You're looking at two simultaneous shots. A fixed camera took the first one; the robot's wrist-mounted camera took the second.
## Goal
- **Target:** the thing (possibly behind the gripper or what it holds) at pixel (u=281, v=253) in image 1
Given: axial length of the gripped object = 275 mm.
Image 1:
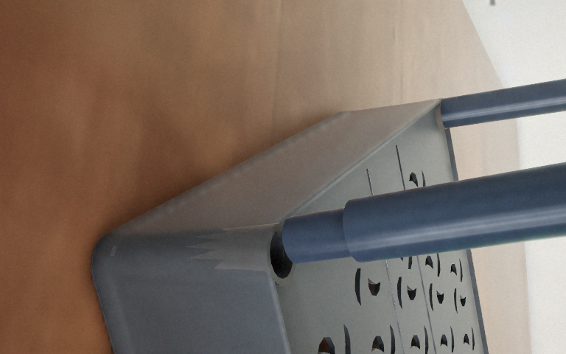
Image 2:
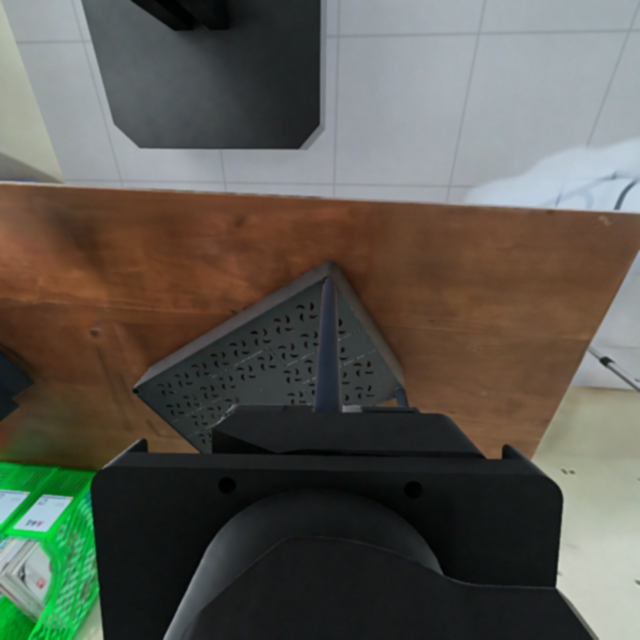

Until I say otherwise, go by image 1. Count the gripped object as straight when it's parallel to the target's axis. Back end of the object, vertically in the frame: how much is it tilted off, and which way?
4°, up
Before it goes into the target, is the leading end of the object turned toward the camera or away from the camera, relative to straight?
away
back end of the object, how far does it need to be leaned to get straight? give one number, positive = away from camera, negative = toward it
+2°
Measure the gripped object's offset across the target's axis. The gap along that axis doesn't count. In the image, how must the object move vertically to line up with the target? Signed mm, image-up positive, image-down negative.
-3.4 mm
